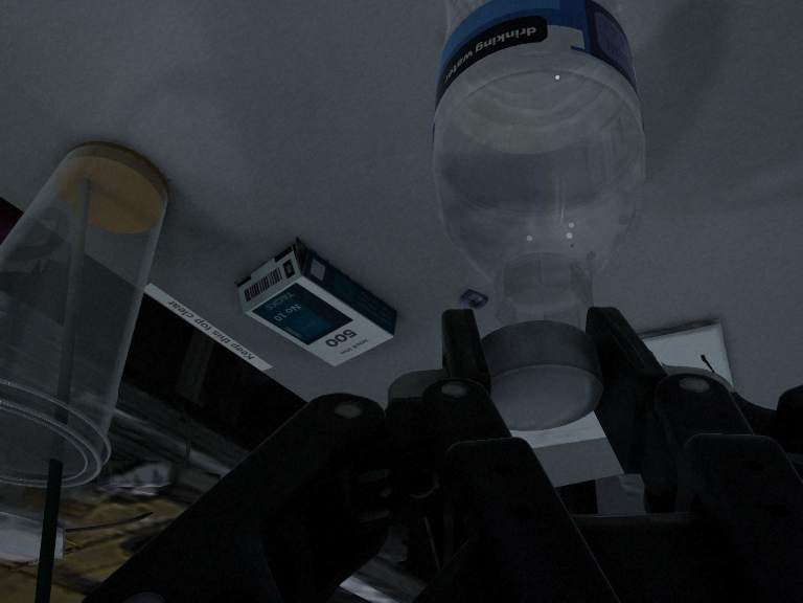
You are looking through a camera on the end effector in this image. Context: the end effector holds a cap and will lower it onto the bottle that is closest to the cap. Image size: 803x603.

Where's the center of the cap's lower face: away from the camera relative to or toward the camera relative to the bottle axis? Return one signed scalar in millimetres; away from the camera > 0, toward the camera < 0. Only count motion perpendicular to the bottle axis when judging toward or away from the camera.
-4.2

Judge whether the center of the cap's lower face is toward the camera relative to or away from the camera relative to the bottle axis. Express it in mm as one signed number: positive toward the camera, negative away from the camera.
4.2

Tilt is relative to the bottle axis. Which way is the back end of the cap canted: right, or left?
It's canted right.

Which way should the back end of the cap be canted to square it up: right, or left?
It should be canted left.

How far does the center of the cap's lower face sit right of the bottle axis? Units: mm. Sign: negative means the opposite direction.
-3.4

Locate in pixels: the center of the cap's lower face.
(530, 356)

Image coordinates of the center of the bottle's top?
(543, 312)

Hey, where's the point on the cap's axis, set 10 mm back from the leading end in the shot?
(536, 393)

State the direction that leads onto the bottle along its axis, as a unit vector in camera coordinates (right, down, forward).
[0.08, -0.79, 0.61]

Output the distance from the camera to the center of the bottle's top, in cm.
18.3 cm

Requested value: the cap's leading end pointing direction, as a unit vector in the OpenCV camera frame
[-0.02, -0.79, 0.61]

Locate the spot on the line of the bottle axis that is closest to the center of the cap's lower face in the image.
(545, 365)

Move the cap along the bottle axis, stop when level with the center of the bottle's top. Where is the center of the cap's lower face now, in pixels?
(529, 302)
